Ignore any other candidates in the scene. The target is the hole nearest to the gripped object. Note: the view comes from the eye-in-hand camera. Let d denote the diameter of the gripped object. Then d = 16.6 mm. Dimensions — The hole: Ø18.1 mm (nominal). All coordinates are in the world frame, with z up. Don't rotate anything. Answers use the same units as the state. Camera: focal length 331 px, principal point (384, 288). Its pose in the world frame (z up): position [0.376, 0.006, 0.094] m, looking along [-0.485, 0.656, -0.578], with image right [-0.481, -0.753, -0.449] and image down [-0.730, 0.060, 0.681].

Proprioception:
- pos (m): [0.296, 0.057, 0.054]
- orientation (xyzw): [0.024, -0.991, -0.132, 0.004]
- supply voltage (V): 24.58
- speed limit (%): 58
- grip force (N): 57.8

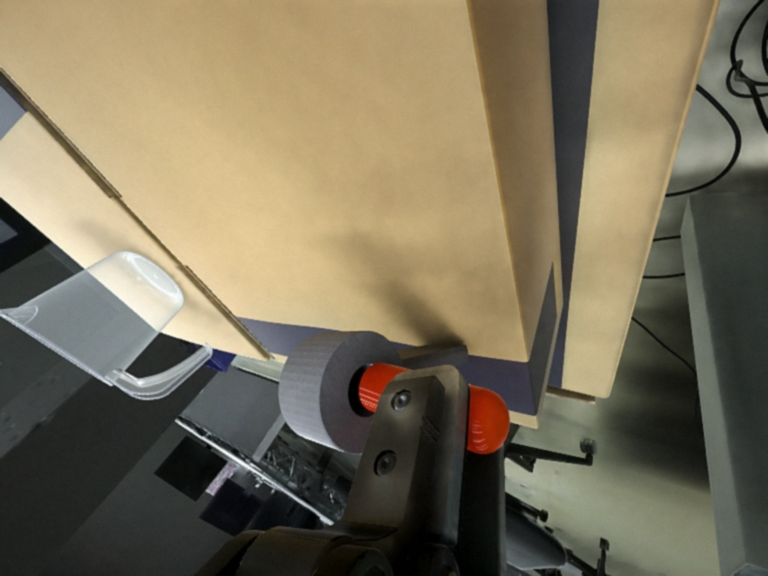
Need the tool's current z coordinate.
0.054 m
